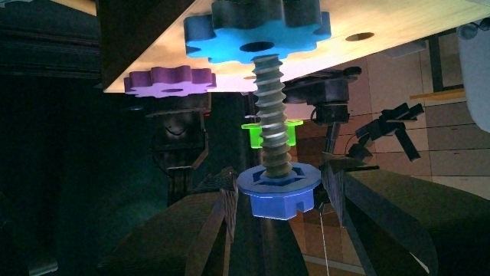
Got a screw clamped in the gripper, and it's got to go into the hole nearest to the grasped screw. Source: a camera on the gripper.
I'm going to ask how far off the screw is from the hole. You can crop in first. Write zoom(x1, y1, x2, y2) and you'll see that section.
zoom(180, 0, 380, 200)
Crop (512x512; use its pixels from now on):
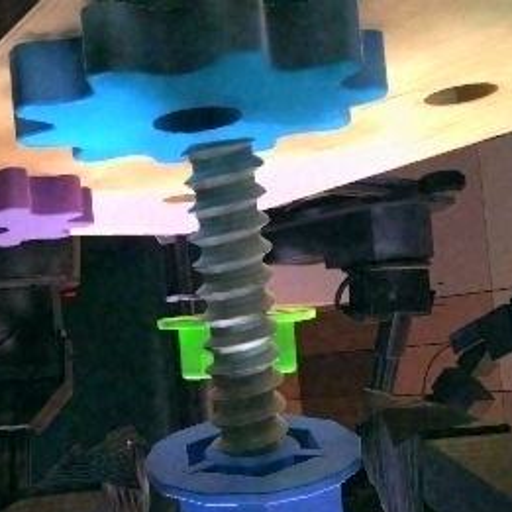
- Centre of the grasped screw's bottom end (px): (216, 140)
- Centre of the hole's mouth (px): (197, 120)
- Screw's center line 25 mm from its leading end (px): (234, 312)
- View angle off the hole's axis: 75 deg
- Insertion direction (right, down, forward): [-0.10, -1.00, 0.01]
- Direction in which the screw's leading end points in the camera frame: [-0.12, -0.96, -0.24]
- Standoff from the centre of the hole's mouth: 3.9 mm
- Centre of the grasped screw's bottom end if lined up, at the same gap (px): (199, 147)
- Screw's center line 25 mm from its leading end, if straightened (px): (233, 315)
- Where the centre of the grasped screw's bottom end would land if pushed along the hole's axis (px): (214, 113)
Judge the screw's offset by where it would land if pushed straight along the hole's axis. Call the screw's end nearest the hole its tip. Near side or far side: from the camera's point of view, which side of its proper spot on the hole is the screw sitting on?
Near side
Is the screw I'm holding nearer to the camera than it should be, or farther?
It's nearer than it should be.
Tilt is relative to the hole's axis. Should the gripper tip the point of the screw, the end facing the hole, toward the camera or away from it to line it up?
Away from it
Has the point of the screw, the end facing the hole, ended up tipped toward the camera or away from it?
Toward the camera
